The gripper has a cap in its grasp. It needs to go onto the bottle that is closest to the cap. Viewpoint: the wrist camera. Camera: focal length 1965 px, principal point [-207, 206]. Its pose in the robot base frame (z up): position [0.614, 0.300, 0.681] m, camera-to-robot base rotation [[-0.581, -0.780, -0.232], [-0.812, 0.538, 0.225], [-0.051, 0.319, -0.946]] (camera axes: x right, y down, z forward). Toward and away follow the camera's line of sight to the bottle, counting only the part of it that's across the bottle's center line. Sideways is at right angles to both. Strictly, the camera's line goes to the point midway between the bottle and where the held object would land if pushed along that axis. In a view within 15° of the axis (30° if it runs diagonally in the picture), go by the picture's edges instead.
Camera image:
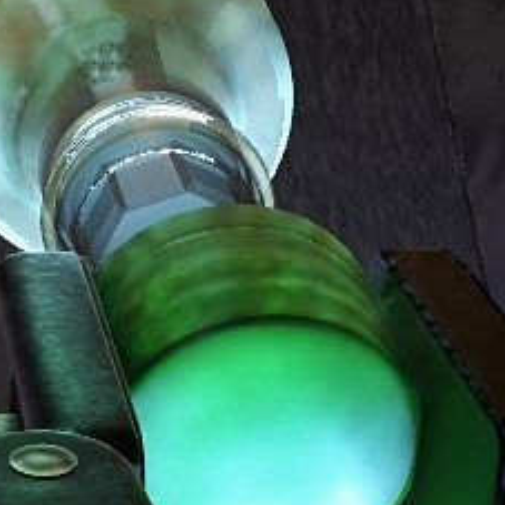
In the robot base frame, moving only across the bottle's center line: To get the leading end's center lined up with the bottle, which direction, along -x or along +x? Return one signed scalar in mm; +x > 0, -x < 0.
-6
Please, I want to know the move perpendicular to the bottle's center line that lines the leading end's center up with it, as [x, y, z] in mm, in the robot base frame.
[-6.4, 2.9, 0.0]
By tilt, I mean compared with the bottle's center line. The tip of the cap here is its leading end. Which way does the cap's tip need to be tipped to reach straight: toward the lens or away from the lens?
Away from the lens, by 10°.
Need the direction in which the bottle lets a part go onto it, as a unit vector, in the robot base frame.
[0.00, 0.00, -1.00]
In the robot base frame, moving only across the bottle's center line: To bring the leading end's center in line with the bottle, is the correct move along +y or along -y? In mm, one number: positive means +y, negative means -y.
3
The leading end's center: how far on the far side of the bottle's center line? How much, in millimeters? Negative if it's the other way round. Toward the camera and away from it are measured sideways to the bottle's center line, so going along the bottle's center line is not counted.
-7
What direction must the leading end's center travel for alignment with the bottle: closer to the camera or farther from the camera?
Farther
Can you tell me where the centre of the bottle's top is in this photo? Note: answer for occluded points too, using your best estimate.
[180, 274]
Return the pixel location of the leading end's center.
[221, 333]
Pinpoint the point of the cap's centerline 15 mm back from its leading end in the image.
[254, 435]
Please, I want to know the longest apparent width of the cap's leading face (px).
306 px
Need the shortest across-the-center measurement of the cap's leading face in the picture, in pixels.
251 px
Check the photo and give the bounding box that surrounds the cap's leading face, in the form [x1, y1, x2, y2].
[70, 201, 373, 457]
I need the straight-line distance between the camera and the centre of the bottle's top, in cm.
20.5 cm
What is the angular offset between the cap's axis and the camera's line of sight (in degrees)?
34 degrees
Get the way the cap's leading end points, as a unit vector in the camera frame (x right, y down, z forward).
[0.02, -0.48, 0.88]
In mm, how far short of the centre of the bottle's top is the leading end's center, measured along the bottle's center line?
33 mm
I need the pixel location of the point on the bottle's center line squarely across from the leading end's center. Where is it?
[231, 407]
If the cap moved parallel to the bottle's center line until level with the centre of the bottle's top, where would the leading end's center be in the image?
[170, 211]
